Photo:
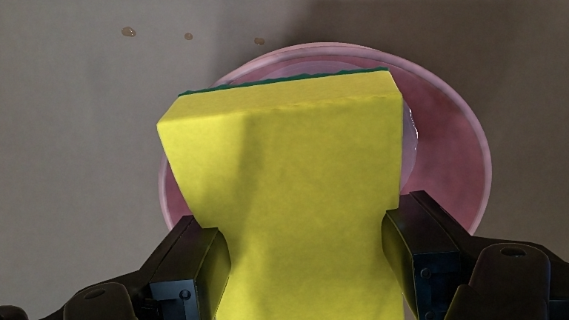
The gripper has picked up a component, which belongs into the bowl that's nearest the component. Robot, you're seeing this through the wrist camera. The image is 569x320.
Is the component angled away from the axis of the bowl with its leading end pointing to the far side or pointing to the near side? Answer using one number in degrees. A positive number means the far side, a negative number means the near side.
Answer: 4.6

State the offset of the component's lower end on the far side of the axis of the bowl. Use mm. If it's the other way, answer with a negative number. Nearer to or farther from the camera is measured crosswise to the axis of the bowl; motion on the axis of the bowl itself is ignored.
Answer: -10.5

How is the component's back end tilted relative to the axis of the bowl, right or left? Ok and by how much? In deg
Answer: Left, 0.2 deg
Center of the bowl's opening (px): (322, 206)
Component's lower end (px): (299, 204)
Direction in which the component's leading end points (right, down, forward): [0.03, -0.45, 0.89]
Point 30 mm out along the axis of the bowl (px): (327, 258)
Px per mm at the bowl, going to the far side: 1.9
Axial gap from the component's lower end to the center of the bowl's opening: 11.2 mm
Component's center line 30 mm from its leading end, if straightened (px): (299, 261)
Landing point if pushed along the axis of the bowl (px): (299, 187)
